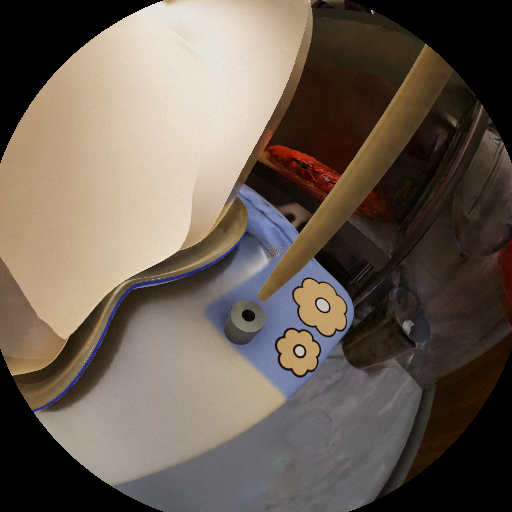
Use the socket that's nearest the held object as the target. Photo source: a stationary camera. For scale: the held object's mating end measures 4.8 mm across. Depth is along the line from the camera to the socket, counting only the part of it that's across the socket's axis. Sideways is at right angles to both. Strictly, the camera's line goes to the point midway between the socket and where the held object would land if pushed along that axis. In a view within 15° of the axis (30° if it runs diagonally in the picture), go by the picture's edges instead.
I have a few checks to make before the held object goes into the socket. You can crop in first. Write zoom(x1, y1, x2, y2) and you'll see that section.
zoom(220, 260, 320, 360)
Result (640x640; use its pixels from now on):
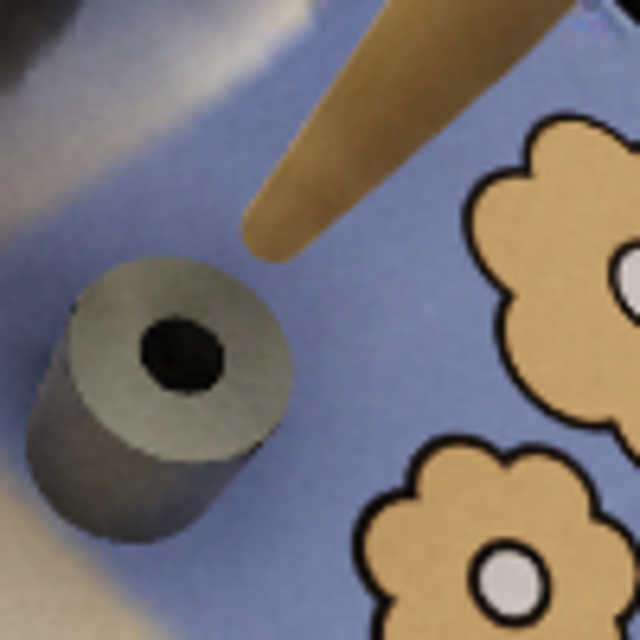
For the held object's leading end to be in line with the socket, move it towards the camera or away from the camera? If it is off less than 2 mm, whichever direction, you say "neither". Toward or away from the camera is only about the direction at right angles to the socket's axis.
neither
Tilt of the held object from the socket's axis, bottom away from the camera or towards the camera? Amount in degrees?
4.0° away
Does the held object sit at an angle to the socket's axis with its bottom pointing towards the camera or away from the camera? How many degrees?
4.0° away
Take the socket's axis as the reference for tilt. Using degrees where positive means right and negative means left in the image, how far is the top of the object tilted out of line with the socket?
6.4°
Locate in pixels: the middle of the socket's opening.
[182, 355]
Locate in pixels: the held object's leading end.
[266, 238]
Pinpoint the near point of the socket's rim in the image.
[162, 388]
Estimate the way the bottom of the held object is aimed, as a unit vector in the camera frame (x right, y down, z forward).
[-0.36, 0.59, 0.72]
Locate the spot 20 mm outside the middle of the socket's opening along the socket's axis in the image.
[288, 174]
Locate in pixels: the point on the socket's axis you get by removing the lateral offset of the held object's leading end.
[255, 231]
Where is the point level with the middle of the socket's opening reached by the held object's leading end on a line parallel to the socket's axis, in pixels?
[191, 361]
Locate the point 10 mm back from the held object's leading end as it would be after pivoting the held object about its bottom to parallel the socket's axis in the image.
[333, 125]
